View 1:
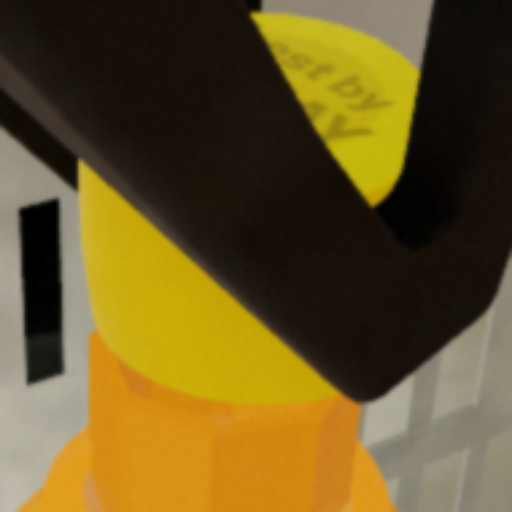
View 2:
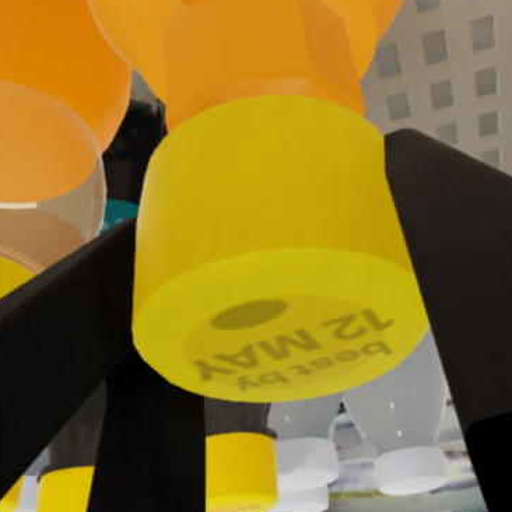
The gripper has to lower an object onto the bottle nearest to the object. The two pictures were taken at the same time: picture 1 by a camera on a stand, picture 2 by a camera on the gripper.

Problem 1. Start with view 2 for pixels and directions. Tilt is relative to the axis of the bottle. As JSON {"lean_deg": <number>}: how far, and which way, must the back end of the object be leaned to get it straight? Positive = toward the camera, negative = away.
{"lean_deg": -3}
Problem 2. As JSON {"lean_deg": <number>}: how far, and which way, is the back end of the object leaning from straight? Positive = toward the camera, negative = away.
{"lean_deg": 3}
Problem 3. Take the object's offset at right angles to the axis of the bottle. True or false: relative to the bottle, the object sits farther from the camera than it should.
True
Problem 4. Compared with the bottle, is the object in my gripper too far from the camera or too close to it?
It's too far from the camera.
